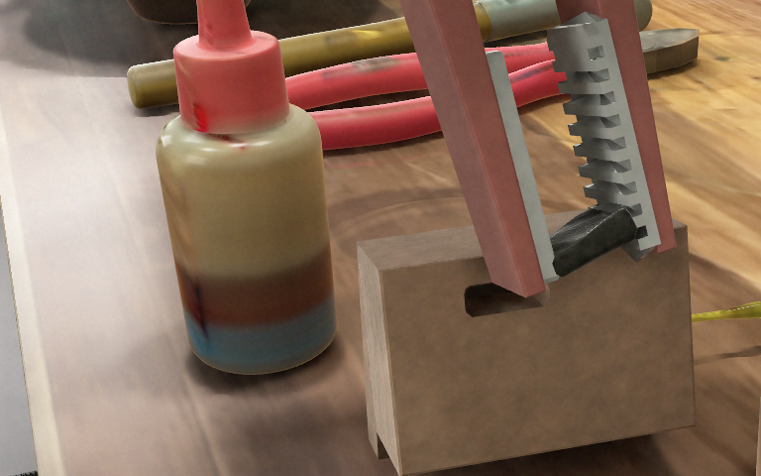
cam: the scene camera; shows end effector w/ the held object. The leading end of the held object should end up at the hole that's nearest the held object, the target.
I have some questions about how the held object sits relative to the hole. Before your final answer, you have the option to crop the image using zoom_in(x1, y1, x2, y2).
zoom_in(410, 50, 730, 370)
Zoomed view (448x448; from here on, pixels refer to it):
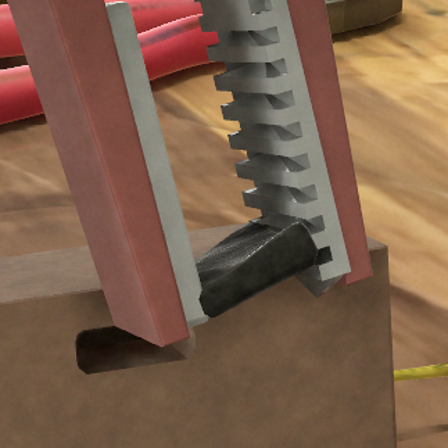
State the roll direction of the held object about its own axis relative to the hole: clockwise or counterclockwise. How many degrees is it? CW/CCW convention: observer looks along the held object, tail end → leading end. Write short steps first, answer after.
Across its leading end, its midline runs from (201, 248) to (219, 285)
Matched to the hole, that would run from (207, 246) to (212, 287)
So it's rolled about 20° counterclockwise
Answer: 20° counterclockwise
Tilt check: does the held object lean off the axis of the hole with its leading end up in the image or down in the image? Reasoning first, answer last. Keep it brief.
Leading end at (210, 267)
20 mm back along its center line: (253, 273)
If it were straight, that would be at (261, 302)
The difference has a component of 28.1 px up in the image
At about 7.89 px/mm, that's 28.1 / 7.89 = 3.6 mm
Its tail end leans asin(3.6 / 20) = 10° that way, so its leading end points down in the image
Answer: Down
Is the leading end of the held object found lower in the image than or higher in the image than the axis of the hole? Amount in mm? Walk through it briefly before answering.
Leading end at (210, 267), hole at (135, 344)
Gap along the axis ≈ 10.8 mm
Pushed straight in, it lands at (185, 250)
Its miss has a component of 92.2 px up in the image
Scale that way ≈ 6.95 px/mm
Offset = 92.2 / 6.95 = 13.3 mm
Answer: 13.3 mm higher
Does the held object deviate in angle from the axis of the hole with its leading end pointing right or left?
Right
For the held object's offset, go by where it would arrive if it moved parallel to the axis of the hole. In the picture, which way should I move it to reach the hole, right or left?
left
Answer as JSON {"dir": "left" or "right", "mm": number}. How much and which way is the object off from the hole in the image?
{"dir": "right", "mm": 6.9}
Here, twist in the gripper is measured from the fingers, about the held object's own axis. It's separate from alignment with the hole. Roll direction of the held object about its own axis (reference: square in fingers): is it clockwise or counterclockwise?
Counterclockwise
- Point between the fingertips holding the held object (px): (238, 294)
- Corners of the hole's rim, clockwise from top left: (74, 331), (193, 313), (196, 357), (78, 375)
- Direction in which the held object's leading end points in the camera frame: [-0.13, -0.04, 0.99]
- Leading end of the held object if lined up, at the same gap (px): (158, 365)
